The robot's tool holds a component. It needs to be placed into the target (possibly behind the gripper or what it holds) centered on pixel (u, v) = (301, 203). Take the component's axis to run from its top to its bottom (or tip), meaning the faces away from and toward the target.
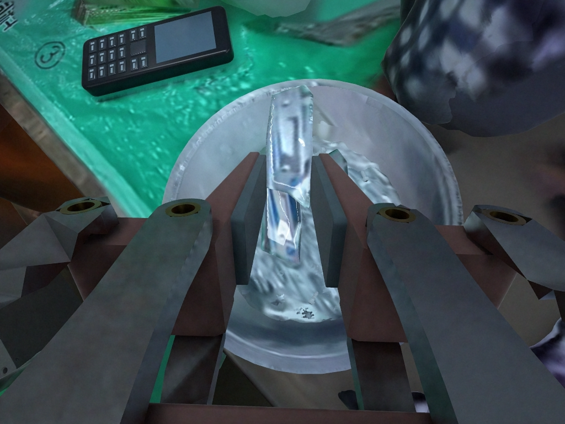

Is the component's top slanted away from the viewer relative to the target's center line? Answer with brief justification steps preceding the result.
If it were straight, the component would be seen about 31° from end-on
It's seen about 28° from end-on
Its top leans 31 - 28 = 3° toward the viewer, so its bottom points away from the viewer
=> no
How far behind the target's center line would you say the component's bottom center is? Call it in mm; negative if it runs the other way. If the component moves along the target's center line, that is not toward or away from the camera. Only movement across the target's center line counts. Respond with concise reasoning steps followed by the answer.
Bottom at (289, 141), target at (301, 203)
Gap along the axis ≈ 10.9 mm
Pushed straight in, it lands at (291, 152)
Its miss has a component of 52.0 px away from the viewer
Scale that way ≈ 1.85 px/mm
Offset = 52.0 / 1.85 = 28.1 mm
=> 28.1
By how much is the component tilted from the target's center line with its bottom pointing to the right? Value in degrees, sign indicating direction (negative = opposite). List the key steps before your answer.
Bottom at (289, 141)
10 mm back along its center line: (290, 130)
If it were straight, that would be at (287, 129)
The difference has a component of 2.5 px to the right
At about 2.29 px/mm, that's 2.5 / 2.29 = 1.1 mm
Its top leans asin(1.1 / 10) = 6° that way, so its bottom points to the left
=> -6
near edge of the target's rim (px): (323, 361)
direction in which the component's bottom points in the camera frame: [-0.01, 0.22, 0.98]
